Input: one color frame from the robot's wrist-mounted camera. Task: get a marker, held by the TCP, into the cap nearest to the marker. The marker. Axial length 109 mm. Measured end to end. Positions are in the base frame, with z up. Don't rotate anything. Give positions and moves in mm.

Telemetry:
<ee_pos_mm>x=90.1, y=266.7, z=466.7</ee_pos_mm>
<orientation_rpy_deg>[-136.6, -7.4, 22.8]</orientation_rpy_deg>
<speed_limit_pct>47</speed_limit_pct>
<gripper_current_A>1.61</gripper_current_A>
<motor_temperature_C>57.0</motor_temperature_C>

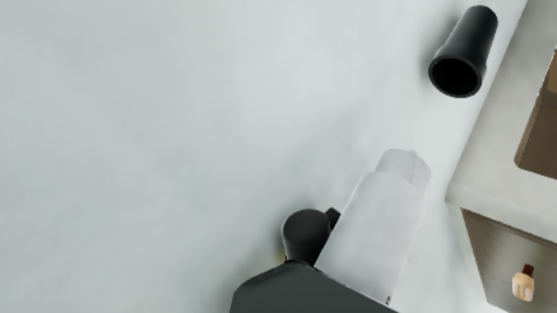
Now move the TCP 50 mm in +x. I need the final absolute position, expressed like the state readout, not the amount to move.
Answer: x=140.1, y=266.7, z=466.7
